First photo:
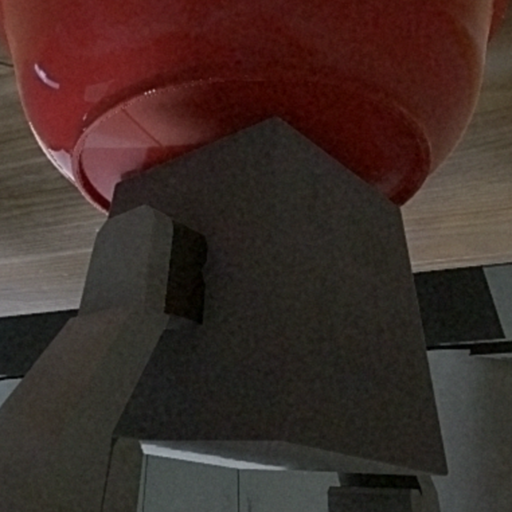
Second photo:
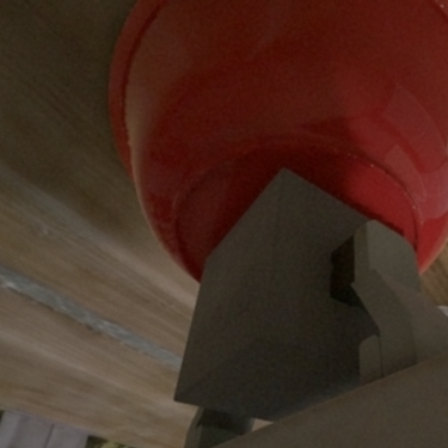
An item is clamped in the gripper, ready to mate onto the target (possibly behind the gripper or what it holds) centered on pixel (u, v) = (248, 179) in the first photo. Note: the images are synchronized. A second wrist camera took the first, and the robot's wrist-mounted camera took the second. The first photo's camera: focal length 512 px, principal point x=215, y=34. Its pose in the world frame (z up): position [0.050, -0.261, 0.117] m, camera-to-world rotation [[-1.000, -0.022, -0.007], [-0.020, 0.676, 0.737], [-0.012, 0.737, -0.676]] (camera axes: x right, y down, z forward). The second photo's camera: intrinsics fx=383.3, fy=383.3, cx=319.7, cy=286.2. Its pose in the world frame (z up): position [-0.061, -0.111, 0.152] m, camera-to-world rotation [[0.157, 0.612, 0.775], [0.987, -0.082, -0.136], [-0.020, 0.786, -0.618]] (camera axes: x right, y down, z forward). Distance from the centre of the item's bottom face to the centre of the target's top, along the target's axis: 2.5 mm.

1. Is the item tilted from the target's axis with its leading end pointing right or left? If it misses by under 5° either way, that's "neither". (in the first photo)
neither
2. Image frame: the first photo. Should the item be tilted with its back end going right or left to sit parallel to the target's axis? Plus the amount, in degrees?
right, 3°
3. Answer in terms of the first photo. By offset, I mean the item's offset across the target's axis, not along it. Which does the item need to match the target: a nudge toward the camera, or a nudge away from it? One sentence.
It needs a nudge toward the camera.
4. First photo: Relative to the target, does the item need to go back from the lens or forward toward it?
Forward toward the lens, 3.8 mm.
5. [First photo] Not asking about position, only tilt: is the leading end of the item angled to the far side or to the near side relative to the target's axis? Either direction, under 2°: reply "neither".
neither
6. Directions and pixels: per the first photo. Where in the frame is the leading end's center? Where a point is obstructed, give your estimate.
x=257, y=194
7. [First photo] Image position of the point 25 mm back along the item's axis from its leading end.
x=255, y=297
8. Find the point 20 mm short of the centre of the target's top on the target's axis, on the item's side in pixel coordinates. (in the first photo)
x=250, y=258
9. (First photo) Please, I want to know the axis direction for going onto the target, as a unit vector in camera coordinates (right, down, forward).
[0.01, -0.74, 0.68]
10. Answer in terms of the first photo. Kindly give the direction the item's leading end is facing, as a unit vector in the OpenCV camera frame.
[0.07, -0.73, 0.68]
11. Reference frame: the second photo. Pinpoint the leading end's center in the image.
x=305, y=251
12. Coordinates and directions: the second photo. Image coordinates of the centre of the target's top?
x=297, y=252
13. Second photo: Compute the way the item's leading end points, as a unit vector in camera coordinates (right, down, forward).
[0.01, -0.82, 0.57]
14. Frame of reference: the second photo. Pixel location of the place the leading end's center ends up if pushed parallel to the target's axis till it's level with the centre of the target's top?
x=305, y=246
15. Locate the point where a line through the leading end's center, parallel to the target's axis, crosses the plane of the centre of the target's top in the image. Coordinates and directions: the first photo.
x=256, y=185
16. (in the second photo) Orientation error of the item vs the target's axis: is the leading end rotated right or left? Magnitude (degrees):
left, 1°
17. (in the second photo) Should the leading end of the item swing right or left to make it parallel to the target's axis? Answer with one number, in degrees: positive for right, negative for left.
1
